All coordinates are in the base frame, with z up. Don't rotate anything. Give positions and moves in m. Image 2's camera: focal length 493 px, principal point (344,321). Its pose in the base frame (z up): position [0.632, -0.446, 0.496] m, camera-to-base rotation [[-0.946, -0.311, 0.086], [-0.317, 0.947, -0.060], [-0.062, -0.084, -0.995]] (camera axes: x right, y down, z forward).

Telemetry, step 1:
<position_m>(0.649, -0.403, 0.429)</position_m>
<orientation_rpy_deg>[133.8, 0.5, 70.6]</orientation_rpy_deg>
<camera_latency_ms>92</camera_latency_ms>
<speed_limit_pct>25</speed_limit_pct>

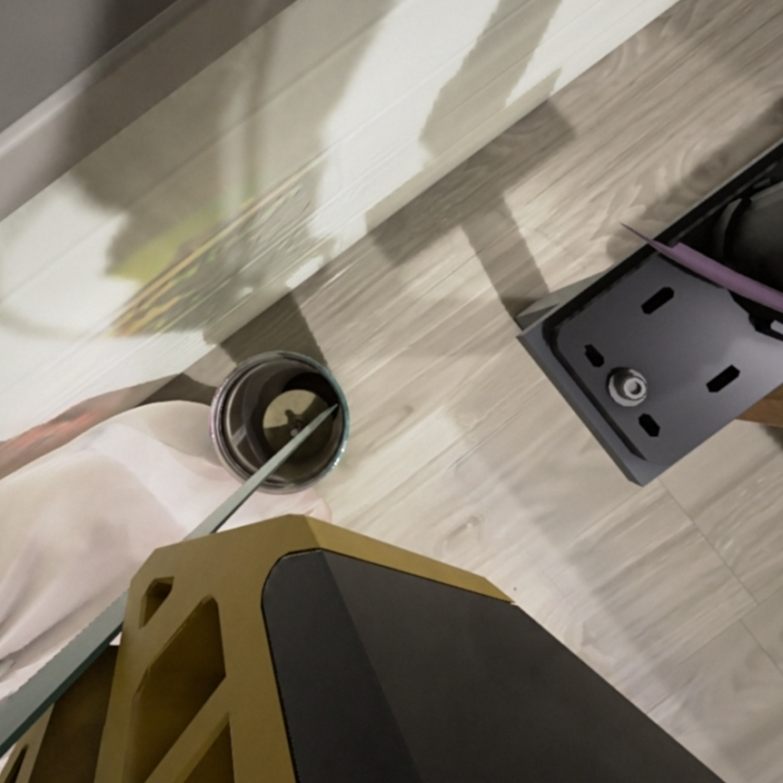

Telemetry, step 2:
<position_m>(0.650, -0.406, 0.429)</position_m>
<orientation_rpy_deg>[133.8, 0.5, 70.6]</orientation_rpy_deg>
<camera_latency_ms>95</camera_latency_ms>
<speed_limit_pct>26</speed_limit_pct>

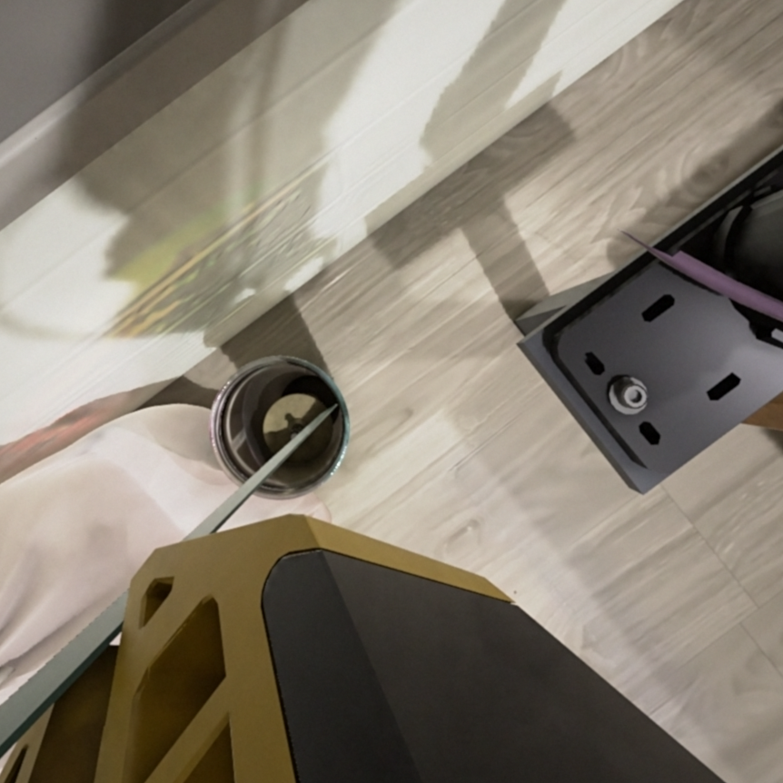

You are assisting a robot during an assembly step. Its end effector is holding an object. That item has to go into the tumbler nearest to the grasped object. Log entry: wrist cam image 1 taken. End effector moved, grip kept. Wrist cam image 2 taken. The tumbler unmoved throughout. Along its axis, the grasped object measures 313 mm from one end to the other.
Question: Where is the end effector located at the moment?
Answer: (0.650, -0.406, 0.429)

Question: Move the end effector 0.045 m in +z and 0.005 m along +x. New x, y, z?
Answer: (0.655, -0.406, 0.474)

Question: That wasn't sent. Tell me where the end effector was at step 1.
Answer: (0.649, -0.403, 0.429)

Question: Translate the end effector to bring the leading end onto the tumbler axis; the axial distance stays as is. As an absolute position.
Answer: (0.678, -0.383, 0.429)
